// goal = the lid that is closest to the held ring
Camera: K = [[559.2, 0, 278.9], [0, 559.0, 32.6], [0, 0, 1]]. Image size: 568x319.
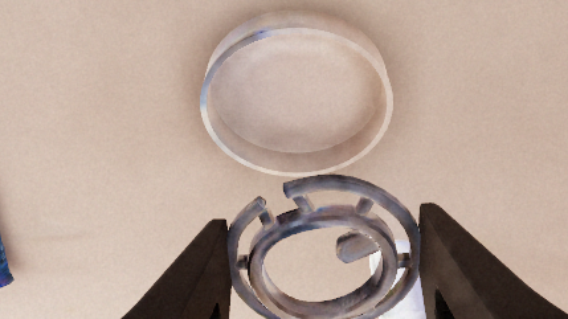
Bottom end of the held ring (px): (319, 252)
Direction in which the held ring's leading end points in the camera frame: [0.03, -0.42, 0.91]
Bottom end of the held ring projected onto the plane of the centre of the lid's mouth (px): (313, 124)

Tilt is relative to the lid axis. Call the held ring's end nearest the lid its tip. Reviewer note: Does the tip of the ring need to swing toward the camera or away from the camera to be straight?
The tip needs to swing 8° toward the camera.

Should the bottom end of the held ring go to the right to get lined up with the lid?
No

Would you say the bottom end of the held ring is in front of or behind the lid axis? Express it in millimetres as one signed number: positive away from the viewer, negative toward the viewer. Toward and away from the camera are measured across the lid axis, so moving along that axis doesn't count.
5.2

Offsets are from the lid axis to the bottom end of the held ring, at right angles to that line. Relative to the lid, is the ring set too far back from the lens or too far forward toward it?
Too far back from the lens, 5.2 mm.
